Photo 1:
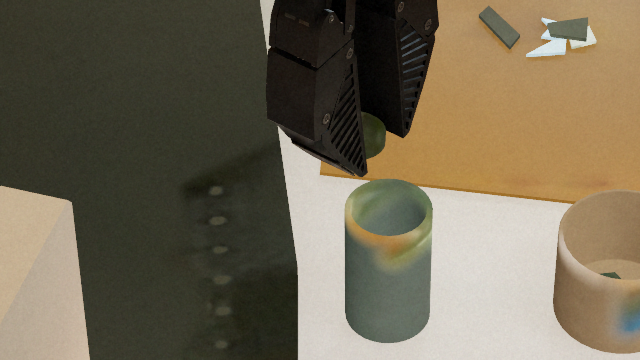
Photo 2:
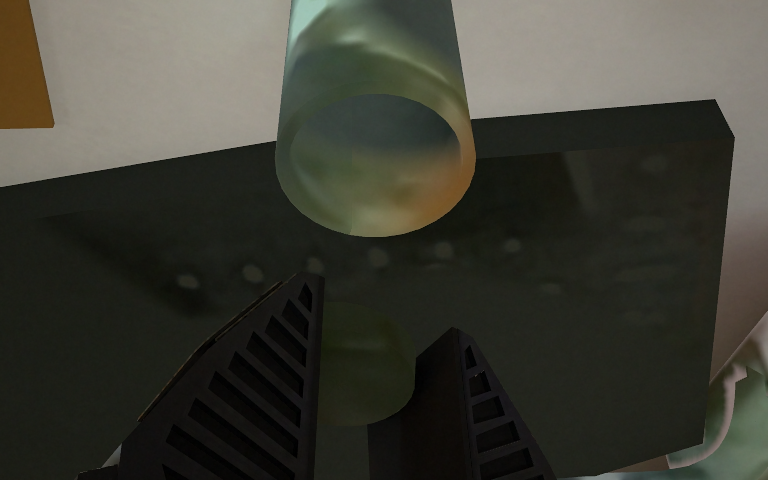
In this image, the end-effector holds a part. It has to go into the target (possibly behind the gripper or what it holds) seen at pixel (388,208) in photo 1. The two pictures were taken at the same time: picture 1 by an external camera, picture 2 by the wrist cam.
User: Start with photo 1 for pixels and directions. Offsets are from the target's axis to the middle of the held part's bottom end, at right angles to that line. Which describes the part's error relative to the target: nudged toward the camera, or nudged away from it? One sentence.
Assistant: It's nudged away from the camera.
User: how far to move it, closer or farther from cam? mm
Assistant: closer, 7.5 mm
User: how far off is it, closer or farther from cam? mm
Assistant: farther, 7.5 mm
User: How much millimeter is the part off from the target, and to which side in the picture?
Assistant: 14.5 mm to the left
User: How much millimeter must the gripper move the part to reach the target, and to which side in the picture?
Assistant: 14.5 mm to the right
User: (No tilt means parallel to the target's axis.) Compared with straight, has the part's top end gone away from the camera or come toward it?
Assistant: Away
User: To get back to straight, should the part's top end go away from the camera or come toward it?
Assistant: Toward
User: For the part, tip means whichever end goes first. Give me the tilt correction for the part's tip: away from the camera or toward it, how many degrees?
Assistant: Away from the camera, 4.8°
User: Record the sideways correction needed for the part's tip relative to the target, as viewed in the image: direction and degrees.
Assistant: Right, 1.6°
